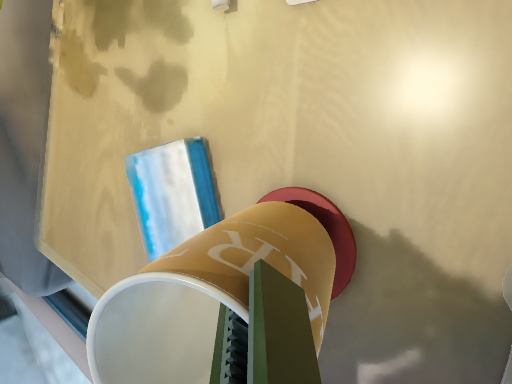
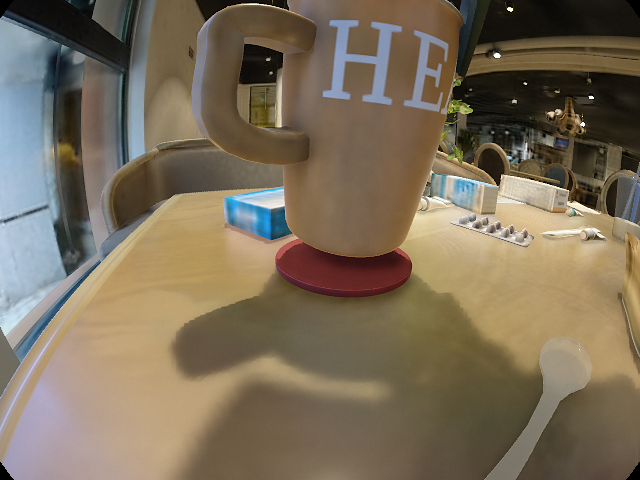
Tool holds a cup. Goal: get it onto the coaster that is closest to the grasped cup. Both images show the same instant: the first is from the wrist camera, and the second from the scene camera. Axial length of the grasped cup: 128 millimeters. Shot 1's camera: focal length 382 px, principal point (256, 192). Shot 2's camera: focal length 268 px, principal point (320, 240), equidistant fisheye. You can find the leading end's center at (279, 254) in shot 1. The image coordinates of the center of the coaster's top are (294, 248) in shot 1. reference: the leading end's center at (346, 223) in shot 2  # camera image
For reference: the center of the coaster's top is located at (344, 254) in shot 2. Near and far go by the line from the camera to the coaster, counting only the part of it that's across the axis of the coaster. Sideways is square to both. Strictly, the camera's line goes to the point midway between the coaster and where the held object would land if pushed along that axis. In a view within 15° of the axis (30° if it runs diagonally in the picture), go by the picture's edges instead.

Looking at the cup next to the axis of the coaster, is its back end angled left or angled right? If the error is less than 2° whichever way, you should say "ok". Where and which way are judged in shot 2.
Right
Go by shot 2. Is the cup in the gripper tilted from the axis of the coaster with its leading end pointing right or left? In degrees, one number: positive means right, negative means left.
-5.2
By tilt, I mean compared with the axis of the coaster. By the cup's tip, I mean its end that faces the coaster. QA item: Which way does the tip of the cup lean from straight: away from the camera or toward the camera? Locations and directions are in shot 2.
The tip leans 11.2° away from the camera.
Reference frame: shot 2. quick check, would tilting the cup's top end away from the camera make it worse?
no
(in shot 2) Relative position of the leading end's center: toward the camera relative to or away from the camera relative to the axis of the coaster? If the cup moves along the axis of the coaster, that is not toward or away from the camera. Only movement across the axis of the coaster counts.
Away
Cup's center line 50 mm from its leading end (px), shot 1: (253, 288)
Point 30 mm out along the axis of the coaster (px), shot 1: (274, 260)
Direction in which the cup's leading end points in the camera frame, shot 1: [0.34, -0.23, 0.91]
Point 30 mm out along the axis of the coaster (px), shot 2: (346, 209)
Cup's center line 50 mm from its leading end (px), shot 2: (358, 144)
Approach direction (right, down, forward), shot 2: [-0.03, 0.94, 0.34]
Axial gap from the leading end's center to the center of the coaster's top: 20.2 mm
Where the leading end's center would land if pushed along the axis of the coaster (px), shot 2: (344, 253)
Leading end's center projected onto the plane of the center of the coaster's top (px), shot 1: (293, 246)
